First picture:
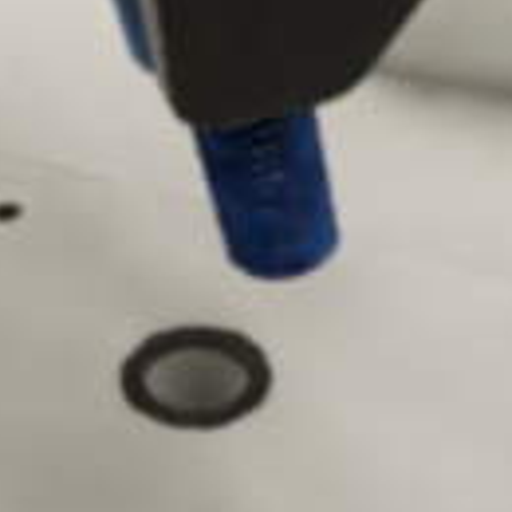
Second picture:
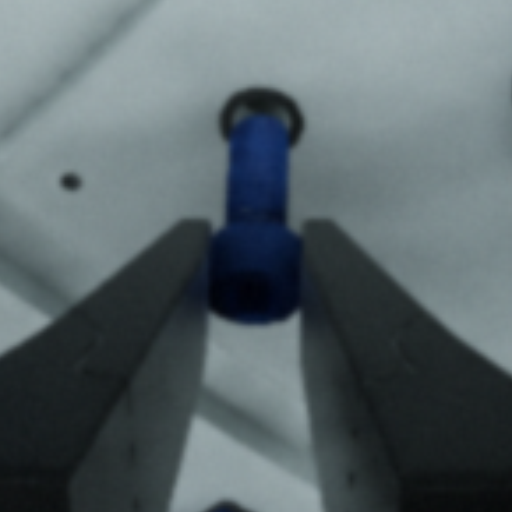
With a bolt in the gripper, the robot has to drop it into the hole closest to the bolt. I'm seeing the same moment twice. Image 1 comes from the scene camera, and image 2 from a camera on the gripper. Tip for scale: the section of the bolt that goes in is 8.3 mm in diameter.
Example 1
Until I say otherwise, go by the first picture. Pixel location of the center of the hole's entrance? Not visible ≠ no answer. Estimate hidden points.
[195, 375]
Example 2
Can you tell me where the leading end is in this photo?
[282, 244]
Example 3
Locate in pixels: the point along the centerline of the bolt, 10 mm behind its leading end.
[258, 144]
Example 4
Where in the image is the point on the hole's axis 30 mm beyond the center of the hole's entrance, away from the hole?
[204, 57]
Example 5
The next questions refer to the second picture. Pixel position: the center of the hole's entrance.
[261, 123]
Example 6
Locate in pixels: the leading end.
[259, 134]
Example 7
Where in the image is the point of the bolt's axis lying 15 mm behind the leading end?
[257, 217]
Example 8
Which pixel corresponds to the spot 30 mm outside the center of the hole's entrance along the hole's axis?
[254, 245]
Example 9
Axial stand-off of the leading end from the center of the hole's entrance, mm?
12.7 mm
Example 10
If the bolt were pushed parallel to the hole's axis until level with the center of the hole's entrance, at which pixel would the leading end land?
[261, 86]
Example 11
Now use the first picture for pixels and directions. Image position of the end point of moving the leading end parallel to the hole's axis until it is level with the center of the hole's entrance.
[270, 361]
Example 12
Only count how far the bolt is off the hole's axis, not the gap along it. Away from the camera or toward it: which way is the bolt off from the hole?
away
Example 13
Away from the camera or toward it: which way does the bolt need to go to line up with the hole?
toward
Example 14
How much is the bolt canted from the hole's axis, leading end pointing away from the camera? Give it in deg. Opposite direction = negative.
6
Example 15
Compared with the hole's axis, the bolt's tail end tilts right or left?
left
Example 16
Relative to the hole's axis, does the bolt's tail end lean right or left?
left
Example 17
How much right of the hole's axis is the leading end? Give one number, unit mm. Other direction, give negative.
6.2
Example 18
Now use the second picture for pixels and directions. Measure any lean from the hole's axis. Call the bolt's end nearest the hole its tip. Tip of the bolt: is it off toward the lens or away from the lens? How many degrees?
Toward the lens, 15°
